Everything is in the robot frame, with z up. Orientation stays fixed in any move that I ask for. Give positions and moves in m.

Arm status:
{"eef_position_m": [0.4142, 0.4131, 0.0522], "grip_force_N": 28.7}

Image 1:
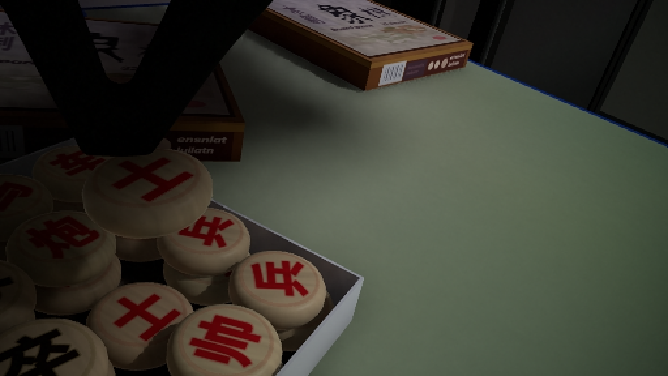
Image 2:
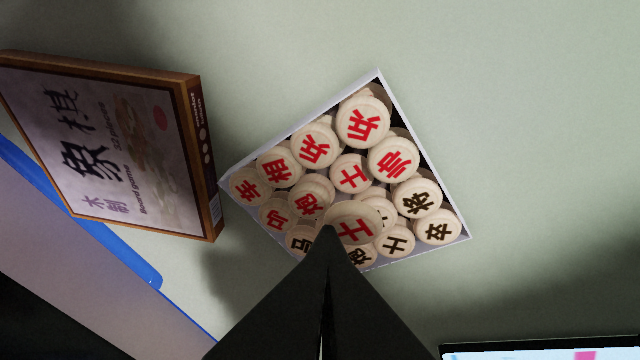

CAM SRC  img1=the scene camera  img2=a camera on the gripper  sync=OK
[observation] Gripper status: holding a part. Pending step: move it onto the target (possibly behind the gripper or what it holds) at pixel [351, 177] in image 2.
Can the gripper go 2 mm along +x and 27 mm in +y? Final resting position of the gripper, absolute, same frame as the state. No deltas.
[0.4162, 0.4401, 0.0522]
